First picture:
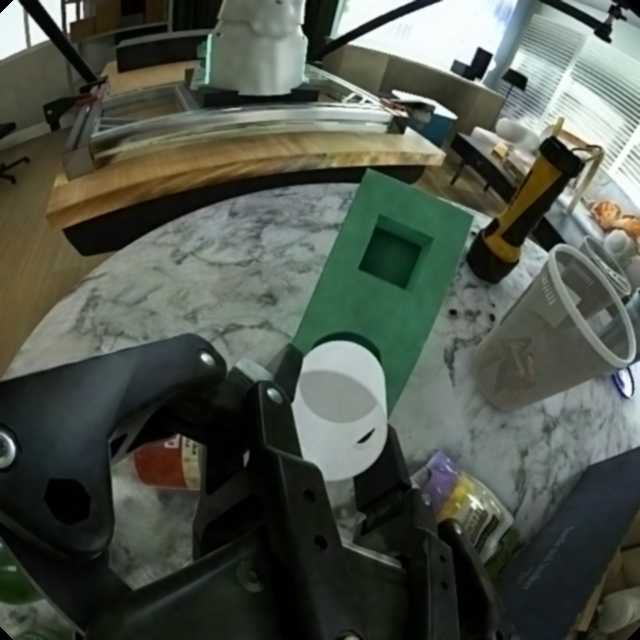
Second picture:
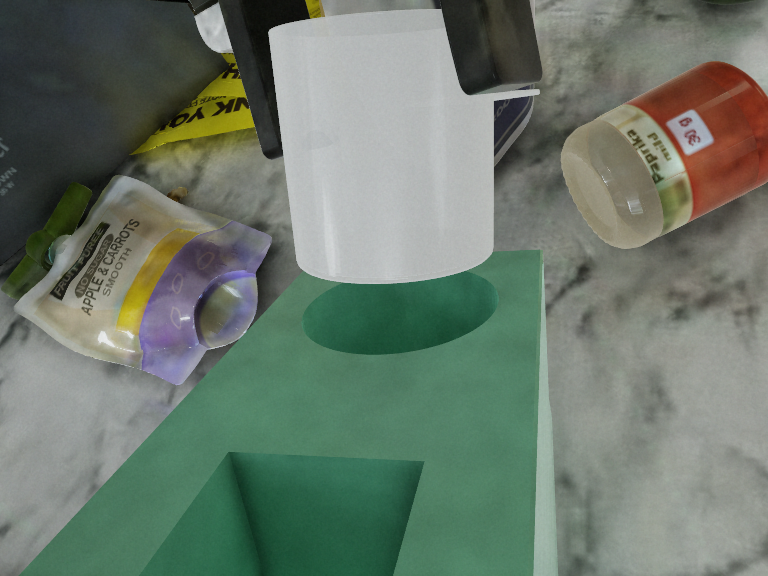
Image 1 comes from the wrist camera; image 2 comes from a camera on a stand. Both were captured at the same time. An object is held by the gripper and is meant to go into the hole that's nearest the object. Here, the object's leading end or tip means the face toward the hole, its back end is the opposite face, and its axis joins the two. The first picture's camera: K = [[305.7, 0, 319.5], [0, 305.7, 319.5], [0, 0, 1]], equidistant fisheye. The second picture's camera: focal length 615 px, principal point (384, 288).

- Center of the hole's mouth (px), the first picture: (343, 374)
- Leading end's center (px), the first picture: (340, 383)
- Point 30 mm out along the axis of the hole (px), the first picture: (340, 391)
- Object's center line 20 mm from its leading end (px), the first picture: (334, 398)
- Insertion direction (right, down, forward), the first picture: [0.11, -0.07, 0.99]
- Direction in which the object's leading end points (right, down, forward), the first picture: [0.19, -0.14, 0.97]
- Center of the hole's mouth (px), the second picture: (399, 304)
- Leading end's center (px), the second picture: (394, 255)
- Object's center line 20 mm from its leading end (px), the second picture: (389, 167)
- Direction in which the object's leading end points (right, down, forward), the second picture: [0.07, 0.95, 0.31]
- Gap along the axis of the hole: 11.5 mm
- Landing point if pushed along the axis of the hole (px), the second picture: (401, 300)
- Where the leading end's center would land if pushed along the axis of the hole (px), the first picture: (341, 377)
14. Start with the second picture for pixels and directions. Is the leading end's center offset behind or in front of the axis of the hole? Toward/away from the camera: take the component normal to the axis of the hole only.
Behind
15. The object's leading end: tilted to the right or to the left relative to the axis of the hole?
Left
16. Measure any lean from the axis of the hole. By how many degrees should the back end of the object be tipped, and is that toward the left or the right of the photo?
4°, toward the left.
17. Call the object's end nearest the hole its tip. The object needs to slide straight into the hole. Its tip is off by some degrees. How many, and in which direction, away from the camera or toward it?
5 degrees, toward the camera.
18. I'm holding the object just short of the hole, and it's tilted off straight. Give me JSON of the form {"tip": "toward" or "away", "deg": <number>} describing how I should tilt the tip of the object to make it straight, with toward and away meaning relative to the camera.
{"tip": "away", "deg": 5}
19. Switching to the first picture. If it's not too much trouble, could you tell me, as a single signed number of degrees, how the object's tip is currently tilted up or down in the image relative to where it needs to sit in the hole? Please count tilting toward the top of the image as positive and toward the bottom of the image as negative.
+4°
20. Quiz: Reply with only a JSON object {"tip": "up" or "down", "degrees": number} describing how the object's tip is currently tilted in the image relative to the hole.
{"tip": "up", "degrees": 4}
